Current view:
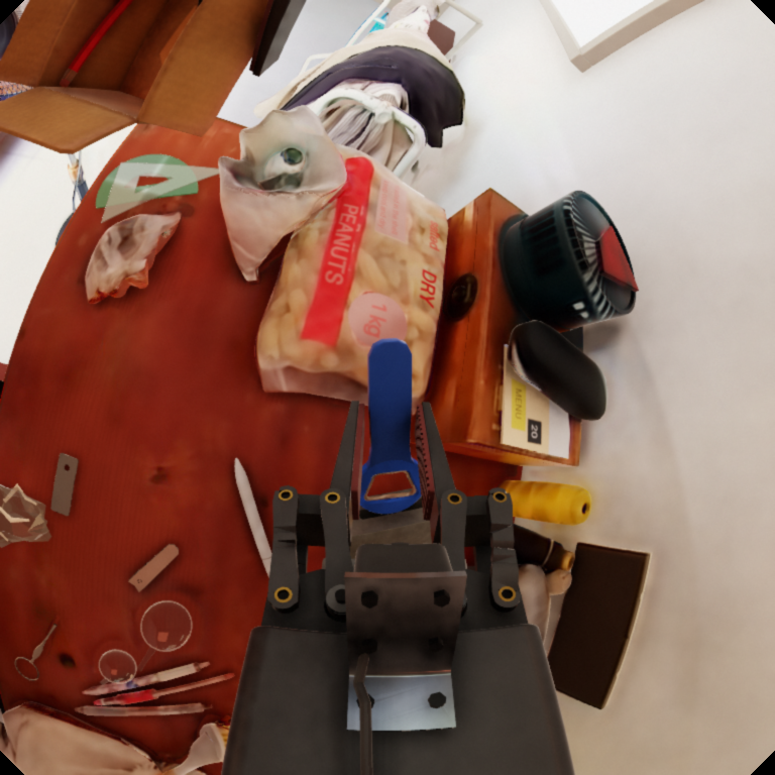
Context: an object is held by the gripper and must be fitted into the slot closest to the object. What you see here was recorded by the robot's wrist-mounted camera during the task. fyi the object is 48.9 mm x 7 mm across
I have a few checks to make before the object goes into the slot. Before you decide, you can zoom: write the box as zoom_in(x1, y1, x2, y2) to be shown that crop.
zoom_in(230, 310, 500, 580)
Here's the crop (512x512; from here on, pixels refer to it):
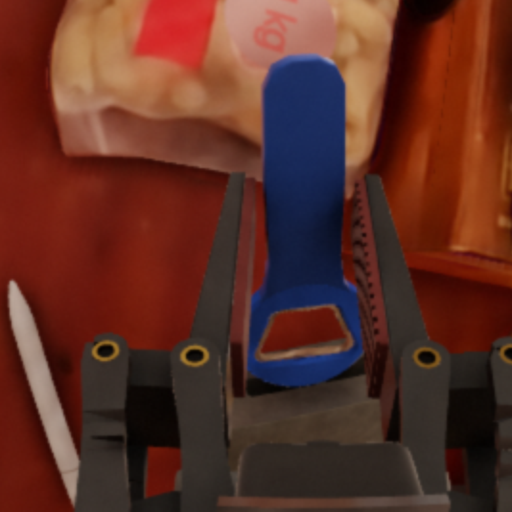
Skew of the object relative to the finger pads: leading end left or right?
right
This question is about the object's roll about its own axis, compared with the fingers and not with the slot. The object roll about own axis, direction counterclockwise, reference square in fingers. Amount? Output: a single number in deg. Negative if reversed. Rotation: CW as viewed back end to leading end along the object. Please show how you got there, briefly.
Across its leading end, its midline runs from [281, 384] to [326, 378]
Square in the fingers, that would run from [281, 381] to [326, 381]
So it's rolled about 10° counterclockwise
Answer: +10
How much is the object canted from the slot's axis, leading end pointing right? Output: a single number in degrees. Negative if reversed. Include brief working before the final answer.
Leading end at [303, 381]
50 mm back along its center line: [303, 273]
If it were straight, that would be at [305, 272]
The difference has a component of 1.8 px left
At about 3.02 px/mm, that's 1.8 / 3.02 = 0.6 mm
Its back end leans asin(0.6 / 50) = 1° that way, so its leading end points right
Answer: +1
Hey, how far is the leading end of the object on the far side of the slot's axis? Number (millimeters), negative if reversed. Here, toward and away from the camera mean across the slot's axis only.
-10.0
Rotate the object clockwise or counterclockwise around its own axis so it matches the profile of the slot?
counterclockwise
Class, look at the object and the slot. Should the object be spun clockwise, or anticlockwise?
anticlockwise
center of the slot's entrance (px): [310, 376]
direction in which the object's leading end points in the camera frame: [0.00, 0.91, 0.42]
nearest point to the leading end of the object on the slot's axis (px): [311, 363]
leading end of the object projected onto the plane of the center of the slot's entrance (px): [303, 394]
